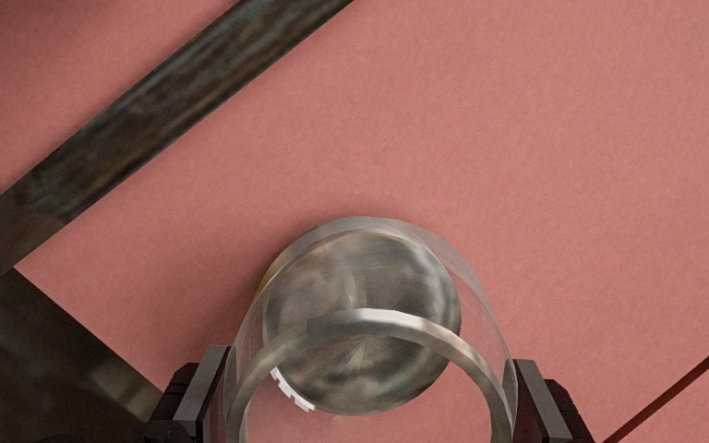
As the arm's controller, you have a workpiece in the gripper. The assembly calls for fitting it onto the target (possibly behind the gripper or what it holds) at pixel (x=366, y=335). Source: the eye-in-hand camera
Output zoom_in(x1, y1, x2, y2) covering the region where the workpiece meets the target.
zoom_in(190, 103, 530, 443)
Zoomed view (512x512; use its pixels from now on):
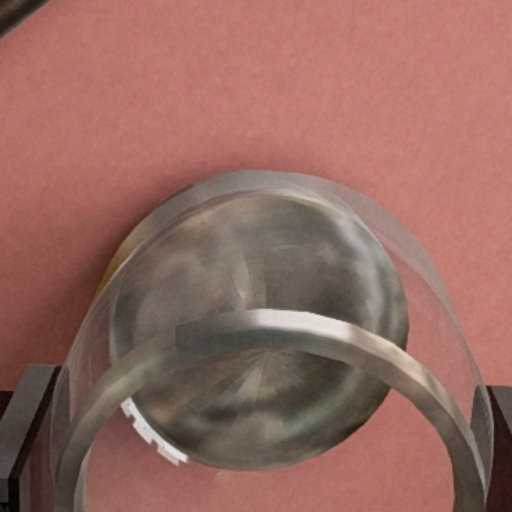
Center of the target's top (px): (265, 349)
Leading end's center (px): (271, 336)
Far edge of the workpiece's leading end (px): (320, 473)
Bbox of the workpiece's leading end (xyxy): [106, 177, 438, 479]
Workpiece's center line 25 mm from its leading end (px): (270, 395)
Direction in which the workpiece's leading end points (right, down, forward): [0.03, -0.29, 0.96]
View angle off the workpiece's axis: 26.5°
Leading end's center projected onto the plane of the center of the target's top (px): (265, 320)
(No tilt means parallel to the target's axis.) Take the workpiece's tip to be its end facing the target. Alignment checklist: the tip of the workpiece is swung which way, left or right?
right
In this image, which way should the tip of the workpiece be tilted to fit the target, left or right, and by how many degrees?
Left, 9.7 degrees
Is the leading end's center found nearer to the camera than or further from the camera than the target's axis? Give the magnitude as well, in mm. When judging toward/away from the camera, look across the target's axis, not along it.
7.0 mm nearer
